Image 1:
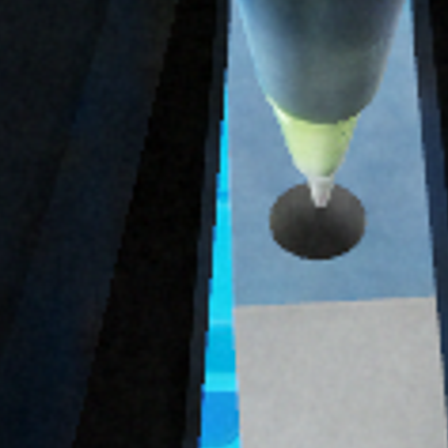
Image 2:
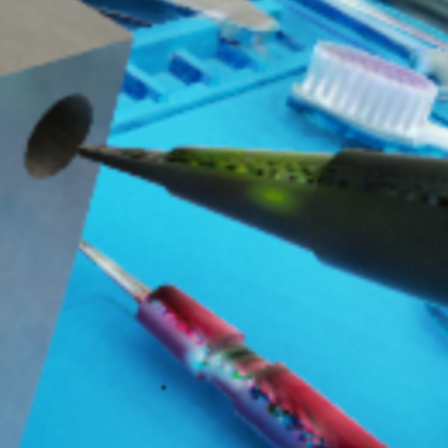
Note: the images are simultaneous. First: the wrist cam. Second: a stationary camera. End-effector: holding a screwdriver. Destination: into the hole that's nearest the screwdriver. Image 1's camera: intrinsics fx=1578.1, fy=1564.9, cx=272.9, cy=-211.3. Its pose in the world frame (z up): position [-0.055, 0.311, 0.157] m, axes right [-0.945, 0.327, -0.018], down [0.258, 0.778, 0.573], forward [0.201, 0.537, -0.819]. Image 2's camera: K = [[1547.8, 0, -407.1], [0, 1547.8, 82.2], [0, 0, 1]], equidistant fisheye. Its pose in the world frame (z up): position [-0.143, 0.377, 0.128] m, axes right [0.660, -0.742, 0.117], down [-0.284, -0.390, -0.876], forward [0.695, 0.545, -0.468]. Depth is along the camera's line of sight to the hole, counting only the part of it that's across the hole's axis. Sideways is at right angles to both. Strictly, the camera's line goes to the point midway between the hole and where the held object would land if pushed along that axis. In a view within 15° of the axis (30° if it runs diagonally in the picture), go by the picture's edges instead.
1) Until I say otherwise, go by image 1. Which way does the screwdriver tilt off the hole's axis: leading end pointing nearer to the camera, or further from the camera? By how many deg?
19.6° further

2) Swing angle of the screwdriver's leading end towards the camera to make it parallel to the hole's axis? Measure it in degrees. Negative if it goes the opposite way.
19.6
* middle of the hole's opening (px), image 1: [317, 220]
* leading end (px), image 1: [321, 200]
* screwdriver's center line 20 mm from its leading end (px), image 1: [320, 107]
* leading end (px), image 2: [81, 150]
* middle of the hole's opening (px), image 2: [59, 137]
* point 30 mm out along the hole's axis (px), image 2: [306, 313]
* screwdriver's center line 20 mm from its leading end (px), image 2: [259, 190]
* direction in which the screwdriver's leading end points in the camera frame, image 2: [-0.52, -0.14, 0.85]
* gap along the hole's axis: 3.1 mm
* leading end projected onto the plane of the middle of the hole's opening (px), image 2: [58, 133]
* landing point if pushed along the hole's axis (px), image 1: [321, 223]

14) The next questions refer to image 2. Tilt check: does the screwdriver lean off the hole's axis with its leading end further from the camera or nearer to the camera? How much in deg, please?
10.5° further

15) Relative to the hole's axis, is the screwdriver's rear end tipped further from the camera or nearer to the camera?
nearer
